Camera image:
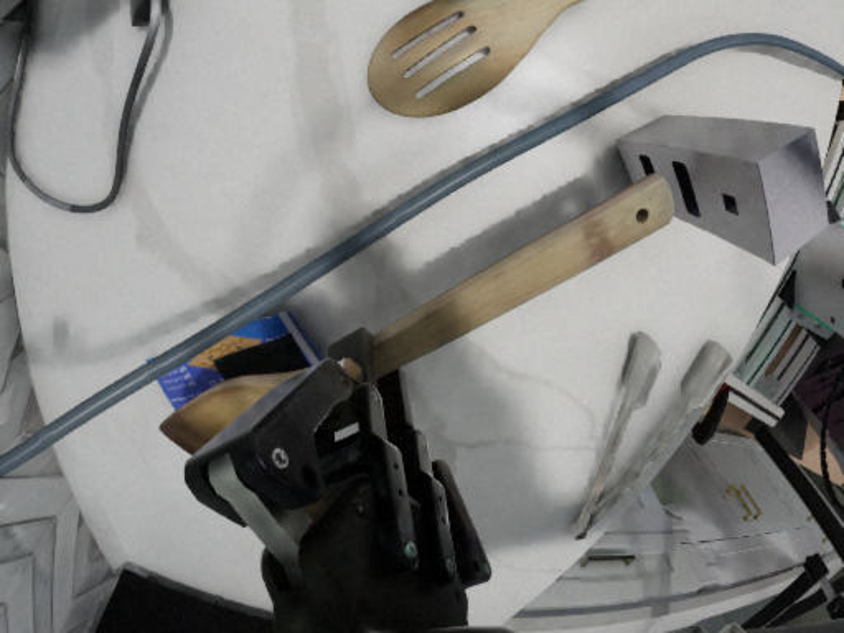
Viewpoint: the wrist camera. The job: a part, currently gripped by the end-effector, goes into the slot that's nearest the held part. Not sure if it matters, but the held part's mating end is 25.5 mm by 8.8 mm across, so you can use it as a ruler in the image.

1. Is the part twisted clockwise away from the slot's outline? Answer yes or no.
Yes

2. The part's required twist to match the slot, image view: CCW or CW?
CCW

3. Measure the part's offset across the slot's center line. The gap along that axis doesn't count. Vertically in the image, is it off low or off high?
High

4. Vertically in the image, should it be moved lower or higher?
Lower

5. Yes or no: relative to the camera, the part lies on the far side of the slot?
No

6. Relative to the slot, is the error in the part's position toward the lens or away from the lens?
Toward the lens

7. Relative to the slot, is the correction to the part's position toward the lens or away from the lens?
Away from the lens
